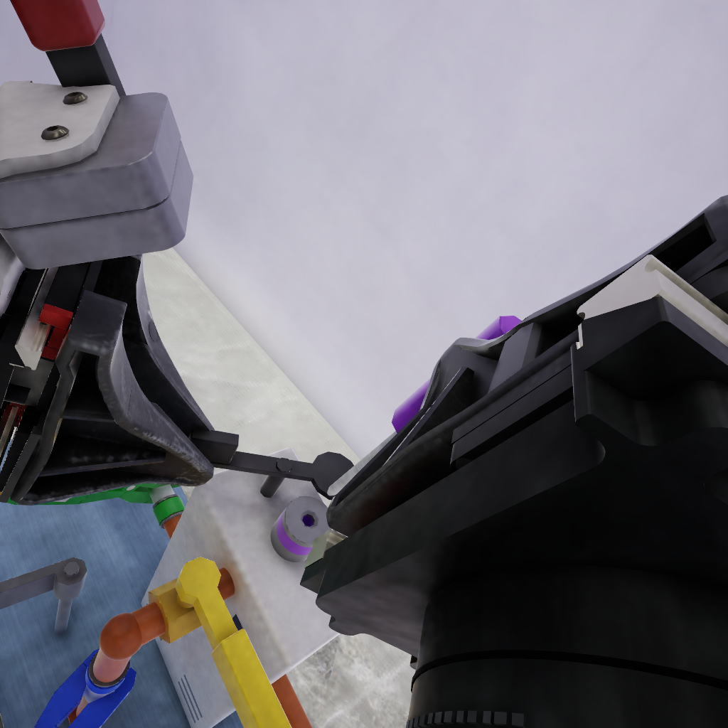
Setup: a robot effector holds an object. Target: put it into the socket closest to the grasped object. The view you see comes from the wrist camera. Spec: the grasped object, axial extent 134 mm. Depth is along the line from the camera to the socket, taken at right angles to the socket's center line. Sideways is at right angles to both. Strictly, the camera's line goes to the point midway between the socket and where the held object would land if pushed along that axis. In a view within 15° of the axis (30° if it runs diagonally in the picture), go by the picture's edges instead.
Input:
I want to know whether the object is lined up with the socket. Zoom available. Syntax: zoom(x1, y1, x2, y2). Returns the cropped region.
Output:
zoom(270, 450, 370, 550)
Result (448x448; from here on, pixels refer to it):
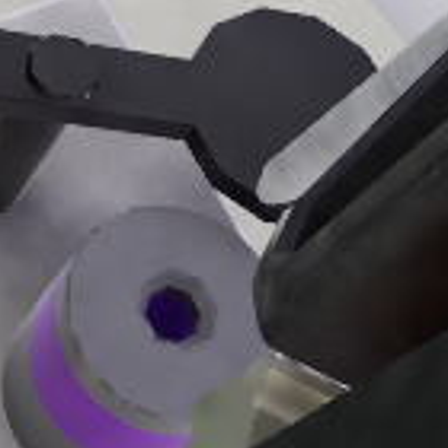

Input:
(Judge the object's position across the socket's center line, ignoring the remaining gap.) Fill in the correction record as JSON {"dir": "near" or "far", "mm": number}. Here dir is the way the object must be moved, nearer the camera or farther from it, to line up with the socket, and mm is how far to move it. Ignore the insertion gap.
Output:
{"dir": "far", "mm": 2.1}

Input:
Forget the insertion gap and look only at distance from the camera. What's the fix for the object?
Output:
Move it away from the camera.

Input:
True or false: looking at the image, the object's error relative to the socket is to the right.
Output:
False

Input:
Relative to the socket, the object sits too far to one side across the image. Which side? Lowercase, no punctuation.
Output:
left

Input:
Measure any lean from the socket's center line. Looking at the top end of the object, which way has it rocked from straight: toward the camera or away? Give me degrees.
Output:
Toward the camera, 2°

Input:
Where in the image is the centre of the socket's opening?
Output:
(177, 309)

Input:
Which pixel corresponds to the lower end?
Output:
(266, 193)

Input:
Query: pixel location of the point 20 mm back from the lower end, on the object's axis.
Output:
(354, 121)

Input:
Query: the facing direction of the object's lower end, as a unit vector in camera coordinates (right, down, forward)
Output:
[-0.51, 0.55, 0.66]

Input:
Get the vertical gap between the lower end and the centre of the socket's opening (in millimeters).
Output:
31.1 mm

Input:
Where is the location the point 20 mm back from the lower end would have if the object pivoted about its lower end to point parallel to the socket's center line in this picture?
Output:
(341, 103)

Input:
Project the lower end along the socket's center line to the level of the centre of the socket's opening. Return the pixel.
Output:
(164, 317)
